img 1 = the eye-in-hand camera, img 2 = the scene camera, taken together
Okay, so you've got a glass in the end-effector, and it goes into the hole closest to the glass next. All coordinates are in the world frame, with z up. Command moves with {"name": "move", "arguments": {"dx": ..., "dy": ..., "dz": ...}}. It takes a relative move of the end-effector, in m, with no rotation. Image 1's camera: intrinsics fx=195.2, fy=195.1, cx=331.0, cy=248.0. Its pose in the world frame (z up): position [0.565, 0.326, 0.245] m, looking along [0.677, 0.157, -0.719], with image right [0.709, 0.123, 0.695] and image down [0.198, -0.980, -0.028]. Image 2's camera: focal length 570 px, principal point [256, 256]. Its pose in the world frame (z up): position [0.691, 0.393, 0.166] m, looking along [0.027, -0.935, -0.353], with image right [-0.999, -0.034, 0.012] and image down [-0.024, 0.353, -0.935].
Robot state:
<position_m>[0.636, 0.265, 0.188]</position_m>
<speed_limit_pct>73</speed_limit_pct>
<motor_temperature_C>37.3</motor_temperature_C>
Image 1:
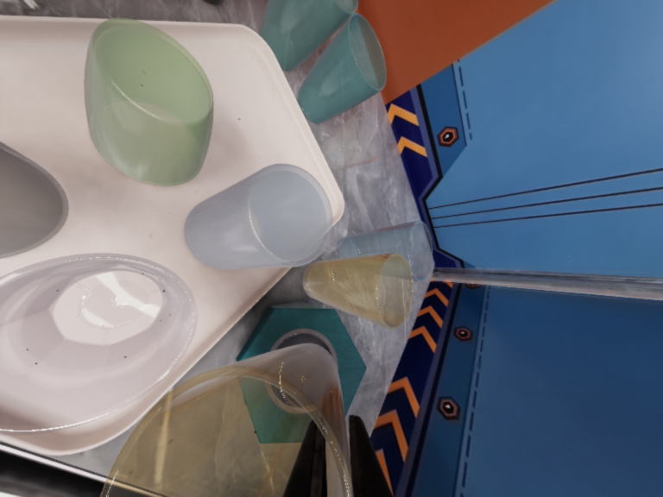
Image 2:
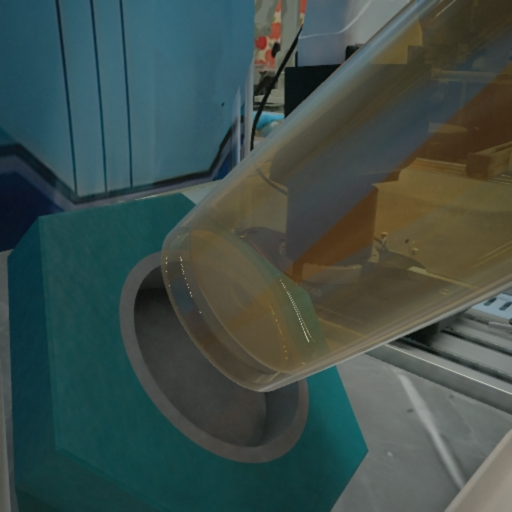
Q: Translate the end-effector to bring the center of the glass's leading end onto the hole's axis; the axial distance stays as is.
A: {"name": "move", "arguments": {"dx": -0.005, "dy": 0.004, "dz": -0.006}}
